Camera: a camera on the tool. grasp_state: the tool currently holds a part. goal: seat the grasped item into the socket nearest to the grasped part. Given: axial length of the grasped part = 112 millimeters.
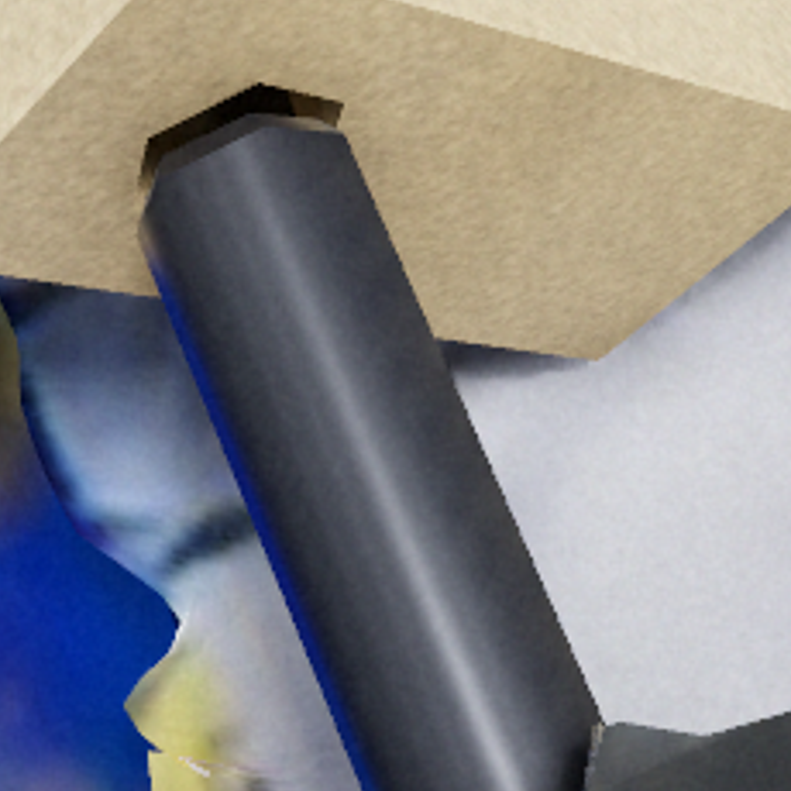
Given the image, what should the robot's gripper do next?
Swing the part's tail end 8 degrees toward the camera, pivoting on its leading end. Shift the part 0.7 mm right and 1.9 mm away from the camera. Then push it straight in.
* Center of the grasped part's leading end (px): (229, 160)
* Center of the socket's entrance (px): (237, 156)
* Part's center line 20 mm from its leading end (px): (331, 402)
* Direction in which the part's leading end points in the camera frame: [-0.37, -0.88, 0.30]
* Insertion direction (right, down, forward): [-0.34, -0.83, 0.43]
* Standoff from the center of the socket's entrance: 1.2 mm
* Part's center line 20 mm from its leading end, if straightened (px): (323, 389)
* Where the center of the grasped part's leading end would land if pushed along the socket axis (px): (223, 147)
